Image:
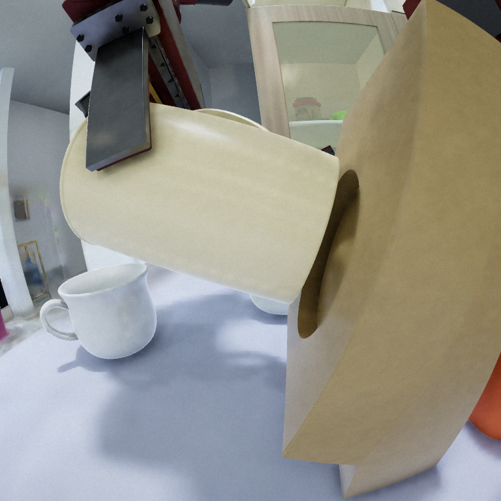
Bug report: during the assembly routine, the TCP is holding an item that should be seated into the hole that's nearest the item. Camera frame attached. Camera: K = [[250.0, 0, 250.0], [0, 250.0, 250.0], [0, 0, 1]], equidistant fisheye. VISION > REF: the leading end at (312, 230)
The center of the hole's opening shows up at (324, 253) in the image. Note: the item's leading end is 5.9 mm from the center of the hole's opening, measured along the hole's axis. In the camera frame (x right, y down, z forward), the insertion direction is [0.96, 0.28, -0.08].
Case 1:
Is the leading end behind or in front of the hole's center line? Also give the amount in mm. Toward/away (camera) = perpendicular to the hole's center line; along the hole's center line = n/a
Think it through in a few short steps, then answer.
Leading end at (312, 230), hole at (324, 253)
Gap along the axis ≈ 5.9 mm
Pushed straight in, it lands at (325, 234)
Its miss has a component of 4.2 px away from the viewer
Scale that way ≈ 0.44 px/mm
Offset = 4.2 / 0.44 = 9.5 mm
=> behind, 9.5 mm

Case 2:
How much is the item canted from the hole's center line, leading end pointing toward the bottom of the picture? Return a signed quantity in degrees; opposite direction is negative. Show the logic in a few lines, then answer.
Leading end at (312, 230)
50 mm back along its center line: (208, 197)
If it were straight, that would be at (206, 201)
The difference has a component of 4.1 px toward the top of the picture
At about 2.15 px/mm, that's 4.1 / 2.15 = 1.9 mm
Its back end leans asin(1.9 / 50) = 2° that way, so its leading end points toward the bottom of the picture
=> 2

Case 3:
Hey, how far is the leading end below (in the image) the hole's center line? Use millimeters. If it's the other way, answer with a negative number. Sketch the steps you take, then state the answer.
Leading end at (312, 230), hole at (324, 253)
Gap along the axis ≈ 5.9 mm
Pushed straight in, it lands at (325, 234)
Its miss has a component of 17.9 px toward the top of the picture
Scale that way ≈ 2.34 px/mm
Offset = 17.9 / 2.34 = 7.6 mm
=> -7.6

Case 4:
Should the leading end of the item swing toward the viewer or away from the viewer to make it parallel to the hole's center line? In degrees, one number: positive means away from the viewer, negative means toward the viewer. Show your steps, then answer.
If it were straight, the item would be seen about 82° from end-on
It's seen about 84° from end-on
Its back end leans 84 - 82 = 2° away from the viewer, so its leading end points toward the viewer
=> 2

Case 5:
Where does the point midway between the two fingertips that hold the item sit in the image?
(164, 196)

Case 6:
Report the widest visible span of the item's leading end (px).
155 px

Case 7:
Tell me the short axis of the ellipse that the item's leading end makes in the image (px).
19 px

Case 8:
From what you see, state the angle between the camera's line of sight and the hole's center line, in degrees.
78 degrees

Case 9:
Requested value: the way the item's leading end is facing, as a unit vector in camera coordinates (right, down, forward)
[0.94, 0.32, -0.10]

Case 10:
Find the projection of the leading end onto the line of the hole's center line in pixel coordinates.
(310, 249)
